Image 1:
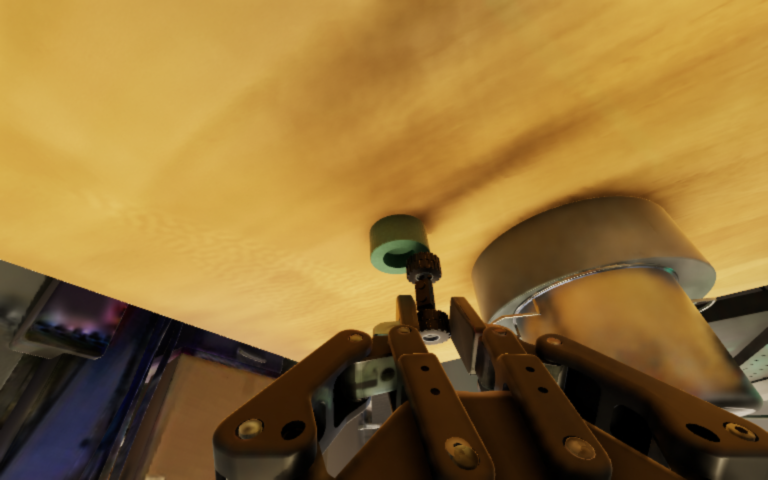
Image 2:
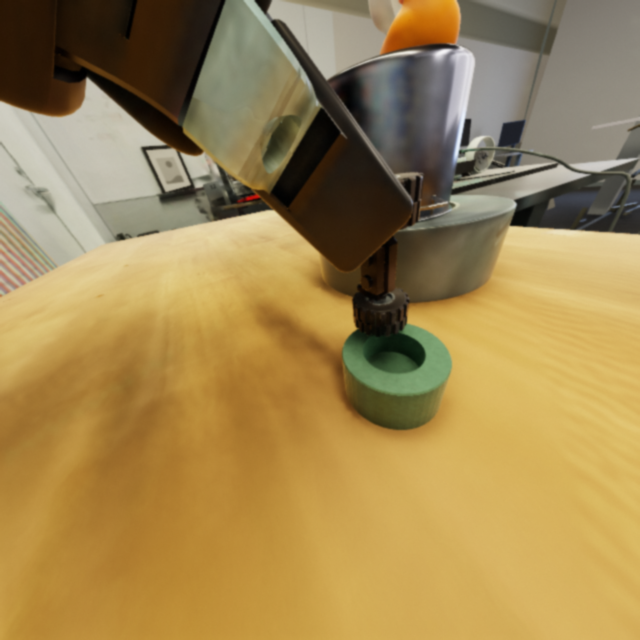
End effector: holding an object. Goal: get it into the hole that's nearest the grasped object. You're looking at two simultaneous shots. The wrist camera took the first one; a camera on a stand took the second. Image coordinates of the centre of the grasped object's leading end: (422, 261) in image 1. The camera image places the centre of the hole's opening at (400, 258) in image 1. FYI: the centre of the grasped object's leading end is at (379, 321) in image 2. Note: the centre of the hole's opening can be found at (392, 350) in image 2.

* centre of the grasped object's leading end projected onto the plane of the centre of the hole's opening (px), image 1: (421, 255)
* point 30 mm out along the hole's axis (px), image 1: (405, 301)
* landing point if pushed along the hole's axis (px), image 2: (379, 329)
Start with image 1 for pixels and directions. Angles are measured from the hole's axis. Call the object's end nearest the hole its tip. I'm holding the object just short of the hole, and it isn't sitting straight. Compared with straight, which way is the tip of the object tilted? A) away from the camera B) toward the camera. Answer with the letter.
A
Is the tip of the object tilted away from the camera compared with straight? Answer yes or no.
yes
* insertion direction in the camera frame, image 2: [0.14, 0.82, 0.56]
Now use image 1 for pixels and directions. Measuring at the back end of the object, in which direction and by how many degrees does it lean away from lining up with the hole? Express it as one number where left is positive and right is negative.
+3°
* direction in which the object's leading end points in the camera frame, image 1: [-0.01, -0.77, 0.64]
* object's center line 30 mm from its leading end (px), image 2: (380, 248)
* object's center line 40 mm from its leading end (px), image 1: (429, 322)
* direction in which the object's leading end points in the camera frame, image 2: [0.16, 0.79, 0.60]
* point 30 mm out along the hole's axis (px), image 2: (399, 273)
